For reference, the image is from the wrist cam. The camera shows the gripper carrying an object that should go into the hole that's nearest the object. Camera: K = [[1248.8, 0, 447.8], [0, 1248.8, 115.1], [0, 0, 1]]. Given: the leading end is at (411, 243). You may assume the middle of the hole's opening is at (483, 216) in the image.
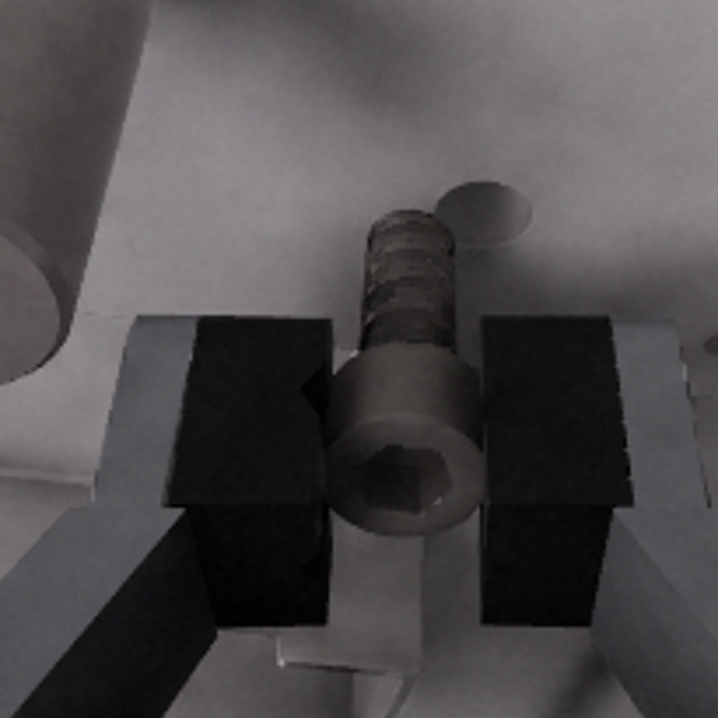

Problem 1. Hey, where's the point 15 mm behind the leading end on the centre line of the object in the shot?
(407, 354)
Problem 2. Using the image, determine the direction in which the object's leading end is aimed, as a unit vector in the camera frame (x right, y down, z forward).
[-0.01, -0.52, 0.86]
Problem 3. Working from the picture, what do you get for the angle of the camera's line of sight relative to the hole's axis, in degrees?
48
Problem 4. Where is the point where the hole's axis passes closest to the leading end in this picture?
(483, 229)
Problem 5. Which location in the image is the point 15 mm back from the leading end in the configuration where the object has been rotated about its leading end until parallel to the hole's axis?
(409, 379)
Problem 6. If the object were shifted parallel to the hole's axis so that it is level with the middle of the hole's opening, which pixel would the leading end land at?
(411, 230)
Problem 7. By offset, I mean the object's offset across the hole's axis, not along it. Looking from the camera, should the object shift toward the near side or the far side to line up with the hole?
Near side
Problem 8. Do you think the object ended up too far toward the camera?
No
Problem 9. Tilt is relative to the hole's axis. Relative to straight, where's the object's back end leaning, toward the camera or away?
It's leaning toward the camera.
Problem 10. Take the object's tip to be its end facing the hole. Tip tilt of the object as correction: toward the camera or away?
As correction, the tip should be tilted 12° toward the camera.
